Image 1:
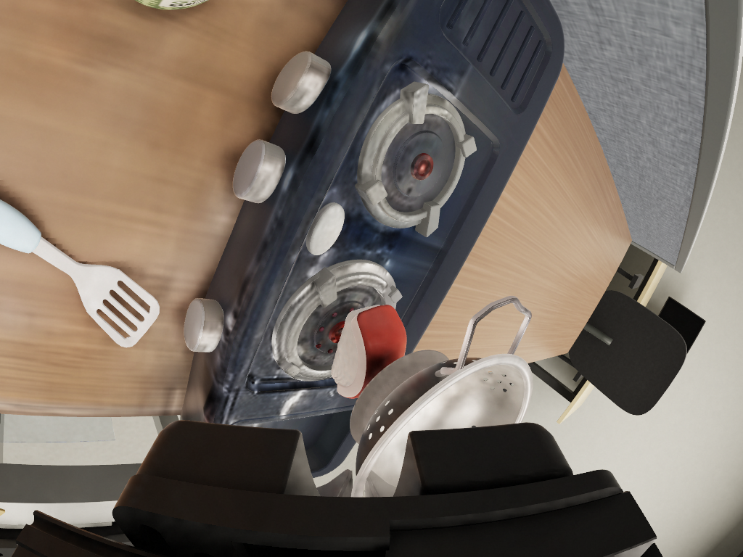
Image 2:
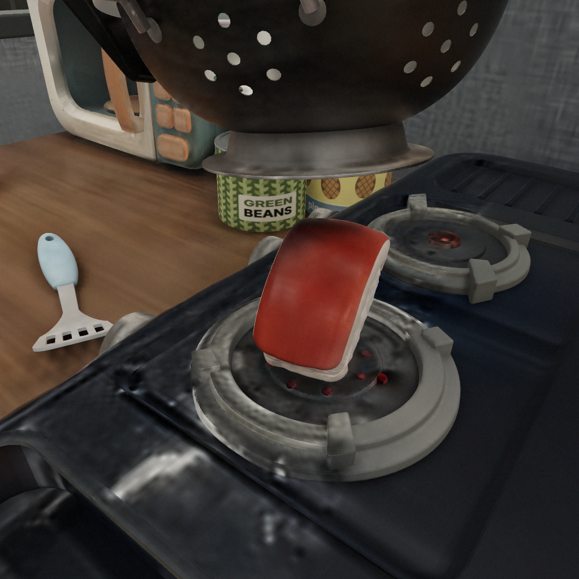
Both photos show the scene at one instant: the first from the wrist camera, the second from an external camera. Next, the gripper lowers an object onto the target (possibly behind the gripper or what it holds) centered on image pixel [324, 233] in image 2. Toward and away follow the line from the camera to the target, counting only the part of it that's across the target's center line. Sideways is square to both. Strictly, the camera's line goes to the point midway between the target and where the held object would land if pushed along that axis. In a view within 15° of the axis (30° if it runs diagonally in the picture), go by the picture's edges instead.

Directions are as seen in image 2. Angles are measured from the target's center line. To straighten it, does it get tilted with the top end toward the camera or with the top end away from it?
Top toward
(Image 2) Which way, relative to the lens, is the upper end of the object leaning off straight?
Away from the lens
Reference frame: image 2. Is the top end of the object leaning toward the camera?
No
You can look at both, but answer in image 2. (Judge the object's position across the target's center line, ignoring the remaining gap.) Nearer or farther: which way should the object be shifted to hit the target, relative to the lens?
Nearer
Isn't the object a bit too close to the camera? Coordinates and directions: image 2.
No
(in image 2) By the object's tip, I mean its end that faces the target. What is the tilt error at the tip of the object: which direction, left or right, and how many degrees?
Right, 5°
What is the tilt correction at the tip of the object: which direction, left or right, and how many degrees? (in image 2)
Left, 5°
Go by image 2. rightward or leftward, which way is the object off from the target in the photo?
leftward
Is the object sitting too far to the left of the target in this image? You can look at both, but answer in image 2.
Yes
